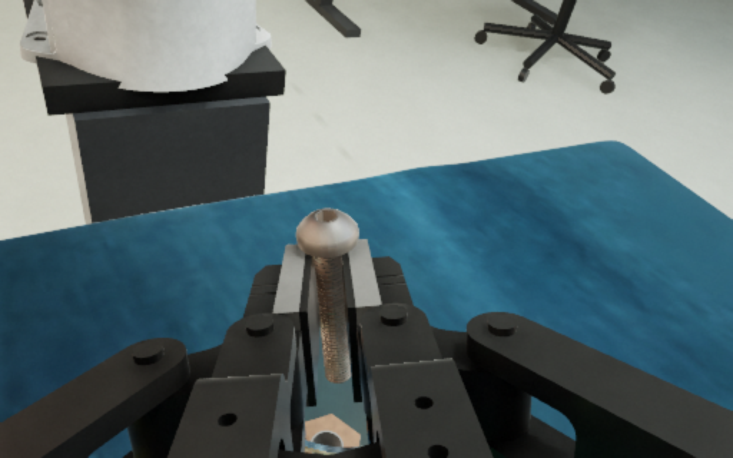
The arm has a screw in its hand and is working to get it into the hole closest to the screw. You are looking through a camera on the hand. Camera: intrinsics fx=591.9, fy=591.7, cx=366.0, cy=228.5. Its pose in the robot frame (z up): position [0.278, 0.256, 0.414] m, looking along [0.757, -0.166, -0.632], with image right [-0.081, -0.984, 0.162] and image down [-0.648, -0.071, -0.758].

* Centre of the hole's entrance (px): [327, 445]
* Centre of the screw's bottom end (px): [338, 375]
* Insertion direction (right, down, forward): [-0.16, 0.76, 0.63]
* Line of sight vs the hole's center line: 30°
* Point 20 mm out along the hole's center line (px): [335, 409]
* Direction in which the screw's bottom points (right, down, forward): [0.03, 0.82, 0.58]
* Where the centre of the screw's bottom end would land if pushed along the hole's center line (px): [326, 431]
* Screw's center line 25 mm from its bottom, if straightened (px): [351, 316]

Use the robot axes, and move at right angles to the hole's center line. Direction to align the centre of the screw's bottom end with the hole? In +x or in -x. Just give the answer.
-x

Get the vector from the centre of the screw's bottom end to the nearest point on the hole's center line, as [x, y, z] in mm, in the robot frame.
[-4.8, 0.0, 0.0]

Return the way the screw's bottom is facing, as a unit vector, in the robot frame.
[-0.09, -0.18, -0.98]

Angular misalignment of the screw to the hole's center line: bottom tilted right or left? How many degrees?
Right, 11°

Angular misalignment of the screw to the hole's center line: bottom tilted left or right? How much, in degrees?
Right, 11°

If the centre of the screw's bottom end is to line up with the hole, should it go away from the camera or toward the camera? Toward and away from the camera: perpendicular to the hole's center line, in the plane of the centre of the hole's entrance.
Toward

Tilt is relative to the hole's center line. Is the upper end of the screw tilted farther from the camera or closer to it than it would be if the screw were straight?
farther

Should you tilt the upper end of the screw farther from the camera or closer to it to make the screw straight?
closer
